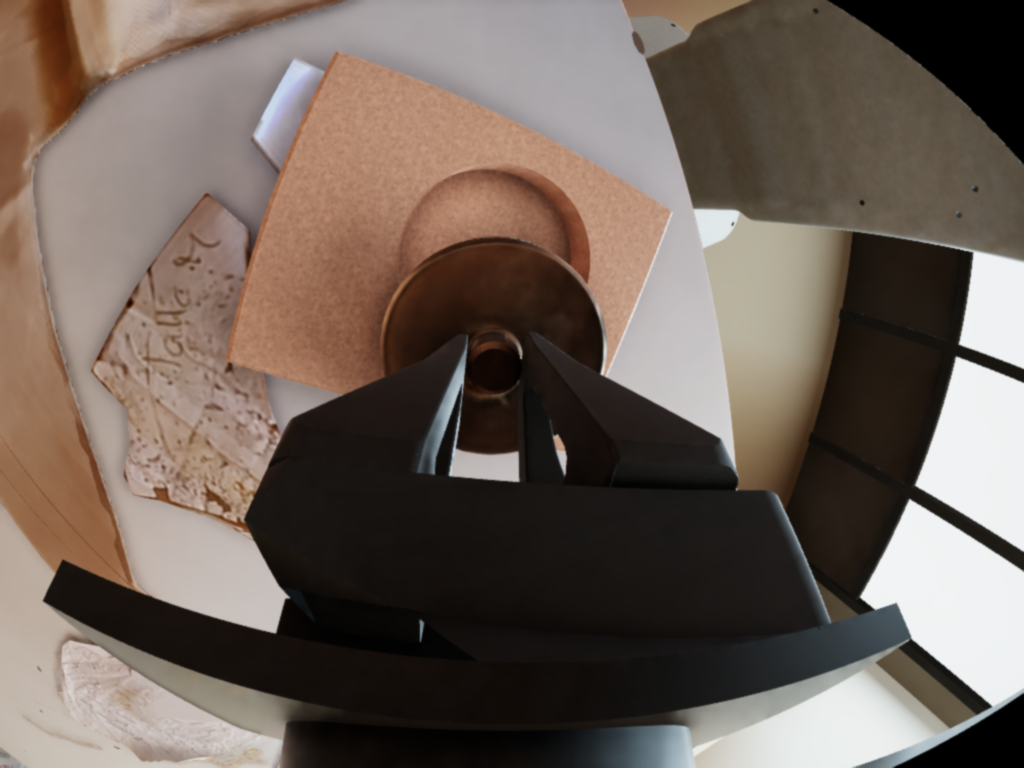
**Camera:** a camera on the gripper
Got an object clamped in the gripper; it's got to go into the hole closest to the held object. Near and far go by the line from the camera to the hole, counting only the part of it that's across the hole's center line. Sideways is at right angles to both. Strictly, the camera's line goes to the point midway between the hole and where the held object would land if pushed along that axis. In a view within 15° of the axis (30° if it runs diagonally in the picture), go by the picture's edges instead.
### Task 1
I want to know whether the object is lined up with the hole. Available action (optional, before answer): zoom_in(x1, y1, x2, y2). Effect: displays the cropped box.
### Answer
zoom_in(180, 0, 760, 580)
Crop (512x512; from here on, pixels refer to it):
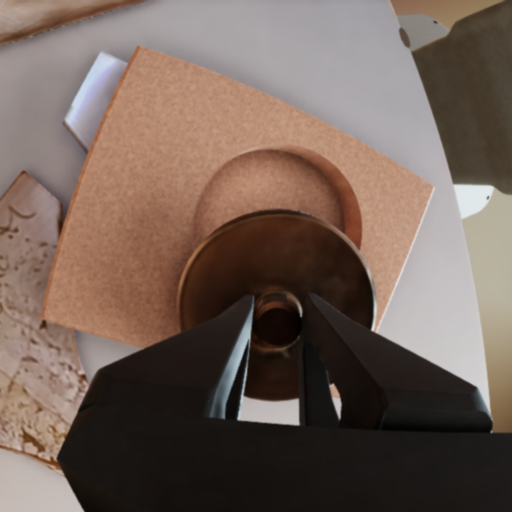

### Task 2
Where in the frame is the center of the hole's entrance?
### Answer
[282, 232]

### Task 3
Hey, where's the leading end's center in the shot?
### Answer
[276, 302]

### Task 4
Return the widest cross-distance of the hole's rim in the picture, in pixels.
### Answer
176

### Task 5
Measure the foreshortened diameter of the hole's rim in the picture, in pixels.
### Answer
169

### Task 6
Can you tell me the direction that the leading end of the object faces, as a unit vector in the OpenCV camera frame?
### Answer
[-0.05, -0.35, 0.93]

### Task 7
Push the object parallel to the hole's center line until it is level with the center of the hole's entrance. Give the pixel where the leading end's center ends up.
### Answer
[268, 295]

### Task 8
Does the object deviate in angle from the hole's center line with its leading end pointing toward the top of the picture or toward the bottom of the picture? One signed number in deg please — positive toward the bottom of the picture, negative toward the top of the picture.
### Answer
-8.7

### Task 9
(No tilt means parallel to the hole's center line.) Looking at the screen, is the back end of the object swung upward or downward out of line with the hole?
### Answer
downward

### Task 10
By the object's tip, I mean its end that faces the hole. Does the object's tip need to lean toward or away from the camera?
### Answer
It needs to lean toward the camera.

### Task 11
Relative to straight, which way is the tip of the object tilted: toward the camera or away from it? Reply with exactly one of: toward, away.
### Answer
away

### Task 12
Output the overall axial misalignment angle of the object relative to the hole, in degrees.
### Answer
16.1
